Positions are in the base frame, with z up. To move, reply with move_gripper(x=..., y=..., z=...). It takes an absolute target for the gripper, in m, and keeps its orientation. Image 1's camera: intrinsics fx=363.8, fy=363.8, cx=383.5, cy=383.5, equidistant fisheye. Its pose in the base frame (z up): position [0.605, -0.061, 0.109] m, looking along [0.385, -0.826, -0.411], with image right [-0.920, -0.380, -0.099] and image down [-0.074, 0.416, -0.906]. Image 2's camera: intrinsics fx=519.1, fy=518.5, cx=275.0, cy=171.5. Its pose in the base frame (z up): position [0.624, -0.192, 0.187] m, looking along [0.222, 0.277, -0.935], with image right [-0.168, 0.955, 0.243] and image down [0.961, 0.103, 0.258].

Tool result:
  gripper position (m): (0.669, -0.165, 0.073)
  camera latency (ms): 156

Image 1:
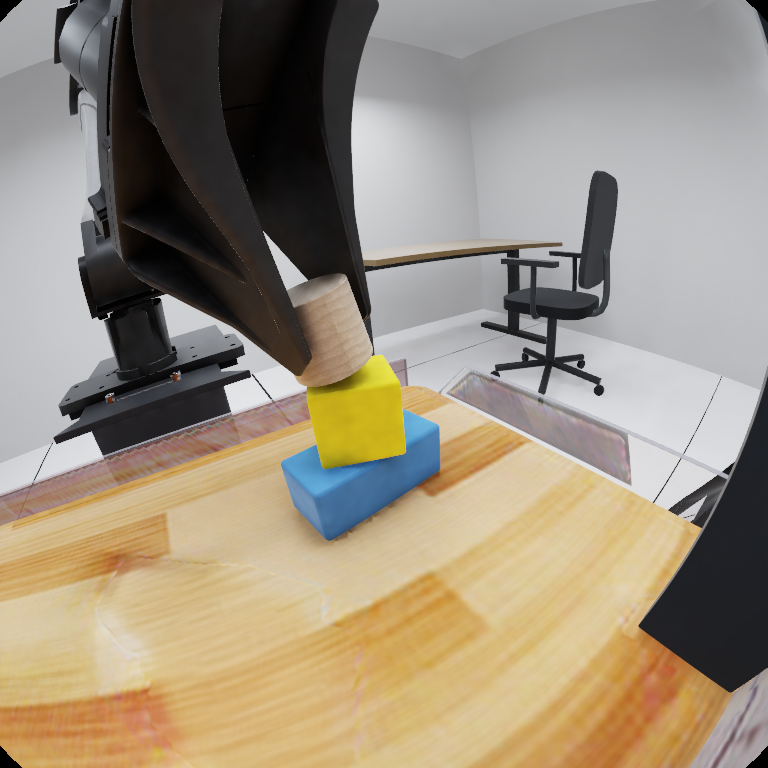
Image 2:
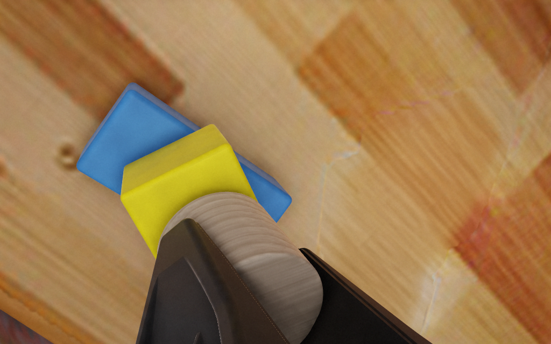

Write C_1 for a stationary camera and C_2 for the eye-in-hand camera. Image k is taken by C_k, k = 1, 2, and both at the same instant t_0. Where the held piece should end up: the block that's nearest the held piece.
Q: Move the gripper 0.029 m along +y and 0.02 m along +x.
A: move_gripper(x=0.689, y=-0.136, z=0.073)
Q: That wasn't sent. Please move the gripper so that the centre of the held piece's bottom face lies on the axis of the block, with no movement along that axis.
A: move_gripper(x=0.665, y=-0.168, z=0.073)
